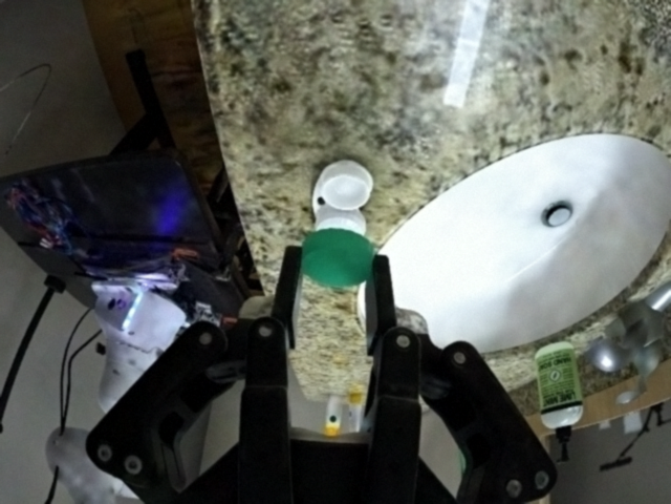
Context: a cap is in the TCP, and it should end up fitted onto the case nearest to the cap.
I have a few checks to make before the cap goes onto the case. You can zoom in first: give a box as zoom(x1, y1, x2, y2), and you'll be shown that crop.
zoom(240, 80, 450, 290)
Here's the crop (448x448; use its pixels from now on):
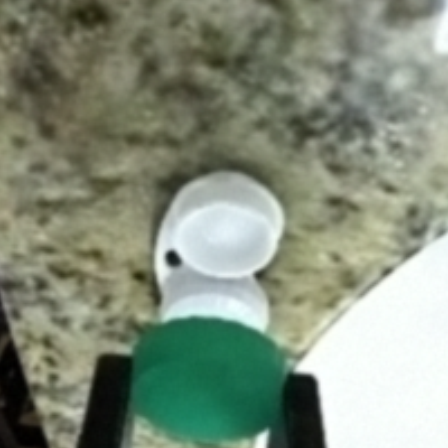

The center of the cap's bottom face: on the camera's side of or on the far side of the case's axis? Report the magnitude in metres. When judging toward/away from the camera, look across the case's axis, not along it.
Camera's side, 0.0083 m
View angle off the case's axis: 43°
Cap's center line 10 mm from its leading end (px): [204, 410]
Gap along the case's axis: 0.0458 m
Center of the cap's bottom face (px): [210, 368]
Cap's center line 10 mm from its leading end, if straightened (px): [205, 410]

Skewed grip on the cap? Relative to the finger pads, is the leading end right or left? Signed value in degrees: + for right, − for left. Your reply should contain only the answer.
4
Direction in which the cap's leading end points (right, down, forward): [0.11, -0.80, 0.59]

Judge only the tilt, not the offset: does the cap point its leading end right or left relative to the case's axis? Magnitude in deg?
Right, 1°
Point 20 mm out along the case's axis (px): [217, 299]

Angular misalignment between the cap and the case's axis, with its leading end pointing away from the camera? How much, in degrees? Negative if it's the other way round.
0
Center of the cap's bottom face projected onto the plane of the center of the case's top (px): [226, 216]
